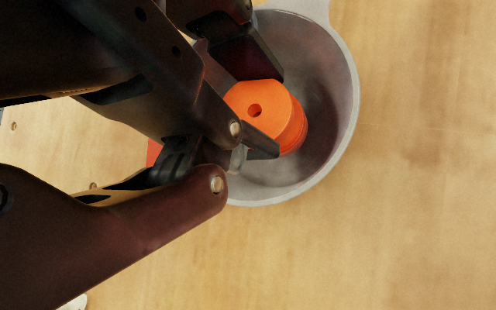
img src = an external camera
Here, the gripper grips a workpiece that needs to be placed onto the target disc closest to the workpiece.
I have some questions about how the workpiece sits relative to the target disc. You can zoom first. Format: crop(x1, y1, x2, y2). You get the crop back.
crop(210, 50, 360, 200)
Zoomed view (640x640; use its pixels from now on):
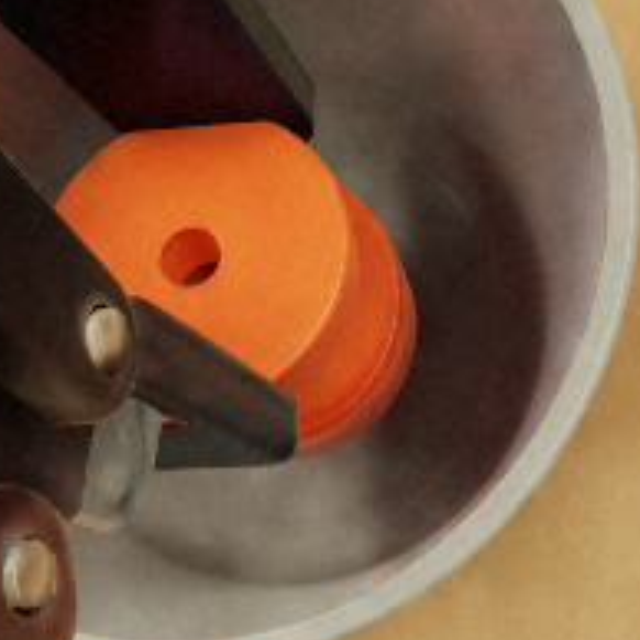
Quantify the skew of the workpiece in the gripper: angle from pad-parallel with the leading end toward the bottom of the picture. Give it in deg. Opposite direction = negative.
0
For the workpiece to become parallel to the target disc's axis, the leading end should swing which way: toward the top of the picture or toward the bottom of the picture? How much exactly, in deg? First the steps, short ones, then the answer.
Leading end at [205, 288]
10 mm back along its center line: [185, 254]
If it were straight, that would be at [180, 266]
The difference has a component of 12.4 px toward the top of the picture
At about 8.55 px/mm, that's 12.4 / 8.55 = 1.5 mm
Its rear end leans asin(1.5 / 10) = 9° that way, so its leading end points toward the bottom of the picture
Final answer: Up, 9°
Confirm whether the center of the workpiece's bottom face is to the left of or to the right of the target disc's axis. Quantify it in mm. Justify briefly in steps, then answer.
Leading end at [205, 288], target disc at [256, 304]
Gap along the axis ≈ 9.2 mm
Pushed straight on, it lands at [226, 305]
Its miss has a component of 30.2 px left
Scale that way ≈ 7.4 px/mm
Offset = 30.2 / 7.4 = 4.1 mm
Final answer: Left, 4.1 mm
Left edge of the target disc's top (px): [121, 315]
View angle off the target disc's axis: 20°
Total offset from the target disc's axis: 4.1 mm
